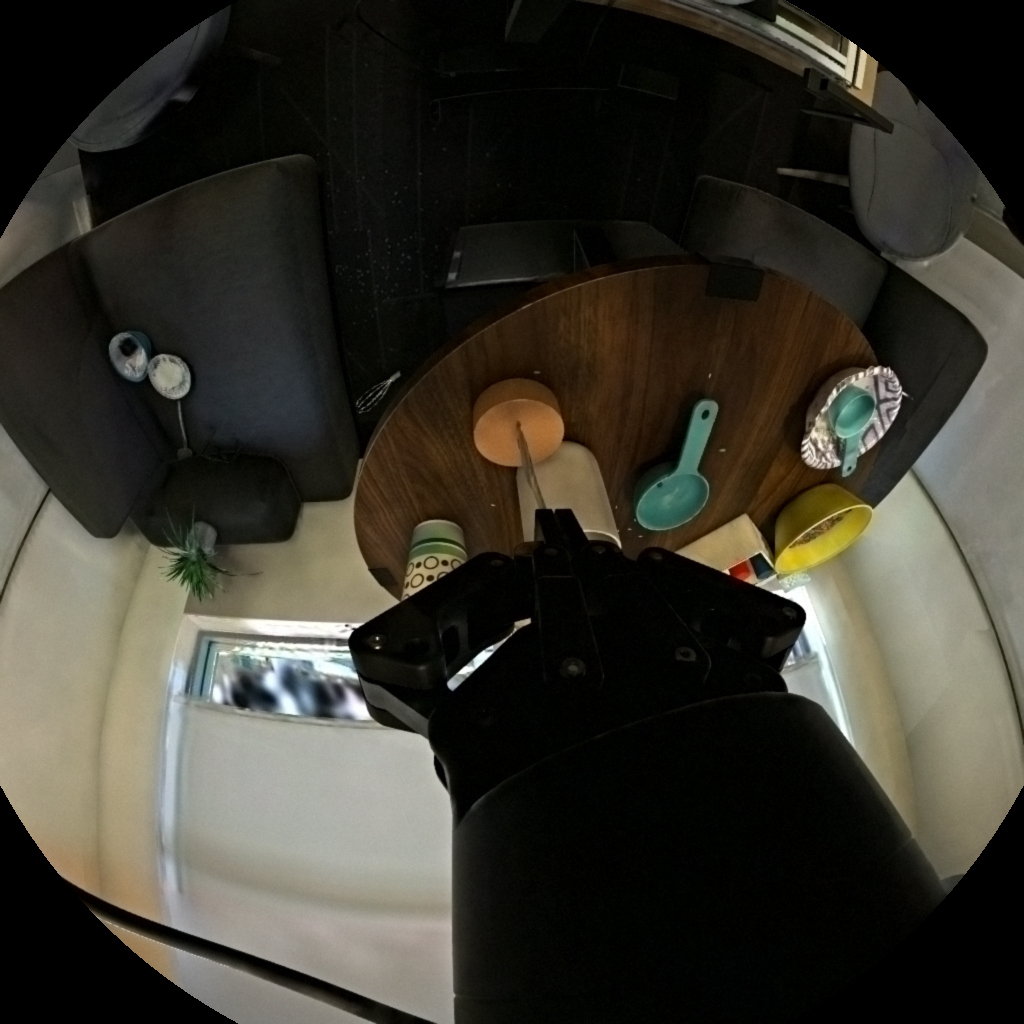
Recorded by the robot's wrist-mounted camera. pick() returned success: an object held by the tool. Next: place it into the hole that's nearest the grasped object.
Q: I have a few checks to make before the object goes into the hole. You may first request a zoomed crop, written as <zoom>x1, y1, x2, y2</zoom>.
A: <zoom>340, 310, 640, 610</zoom>
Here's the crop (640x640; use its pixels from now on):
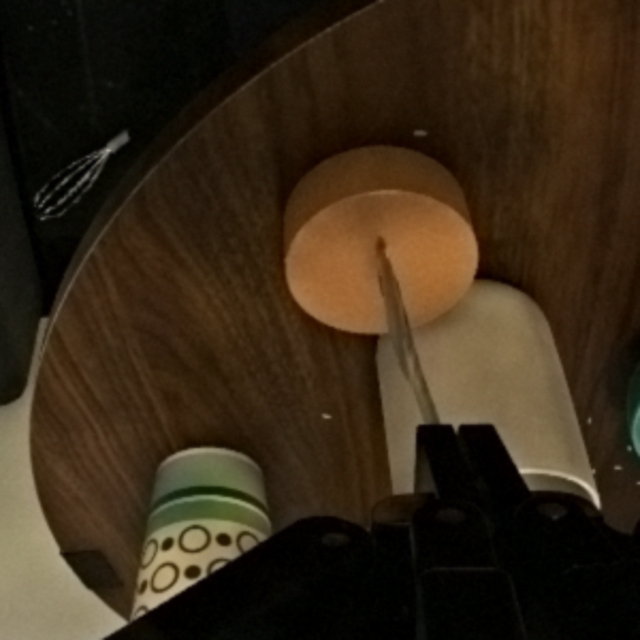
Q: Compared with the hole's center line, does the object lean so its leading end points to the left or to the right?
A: Left
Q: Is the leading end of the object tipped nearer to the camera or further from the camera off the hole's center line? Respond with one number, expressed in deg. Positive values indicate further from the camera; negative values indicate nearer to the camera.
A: 24
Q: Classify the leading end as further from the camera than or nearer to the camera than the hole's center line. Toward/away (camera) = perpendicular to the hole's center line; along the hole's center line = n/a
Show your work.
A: Leading end at (387, 292), hole at (382, 268)
Gap along the axis ≈ 35.9 mm
Pushed straight in, it lands at (377, 222)
Its miss has a component of 46.7 px nearer to the camera
Scale that way ≈ 2.07 px/mm
Offset = 46.7 / 2.07 = 22.6 mm
Answer: Nearer
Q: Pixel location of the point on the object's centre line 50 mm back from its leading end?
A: (408, 354)
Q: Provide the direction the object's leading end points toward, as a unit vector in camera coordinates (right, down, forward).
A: [-0.09, -0.48, 0.87]
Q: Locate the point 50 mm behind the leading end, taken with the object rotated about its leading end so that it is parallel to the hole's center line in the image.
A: (405, 415)
